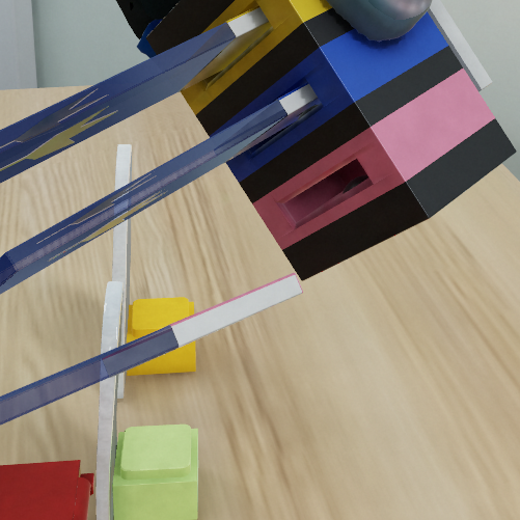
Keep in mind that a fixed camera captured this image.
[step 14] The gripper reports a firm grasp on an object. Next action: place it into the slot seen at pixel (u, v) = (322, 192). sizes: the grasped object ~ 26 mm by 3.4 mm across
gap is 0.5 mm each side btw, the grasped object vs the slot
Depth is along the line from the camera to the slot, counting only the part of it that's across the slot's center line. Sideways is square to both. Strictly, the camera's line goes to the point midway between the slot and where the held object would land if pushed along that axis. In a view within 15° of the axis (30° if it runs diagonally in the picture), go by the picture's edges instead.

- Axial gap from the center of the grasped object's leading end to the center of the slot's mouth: 30 mm
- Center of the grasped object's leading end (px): (259, 300)
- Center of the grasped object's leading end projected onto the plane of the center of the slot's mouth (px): (379, 213)
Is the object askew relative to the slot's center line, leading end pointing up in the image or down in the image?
Down
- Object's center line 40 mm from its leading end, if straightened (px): (45, 455)
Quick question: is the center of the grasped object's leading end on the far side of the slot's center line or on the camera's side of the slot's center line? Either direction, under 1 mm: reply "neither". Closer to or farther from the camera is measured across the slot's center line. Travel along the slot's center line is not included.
Camera's side
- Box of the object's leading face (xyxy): [218, 271, 304, 327]
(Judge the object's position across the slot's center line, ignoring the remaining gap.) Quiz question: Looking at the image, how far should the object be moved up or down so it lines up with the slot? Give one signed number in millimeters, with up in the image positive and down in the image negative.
+9 mm
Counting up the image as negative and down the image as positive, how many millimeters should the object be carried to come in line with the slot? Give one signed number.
-9 mm
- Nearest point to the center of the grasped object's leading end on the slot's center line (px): (201, 273)
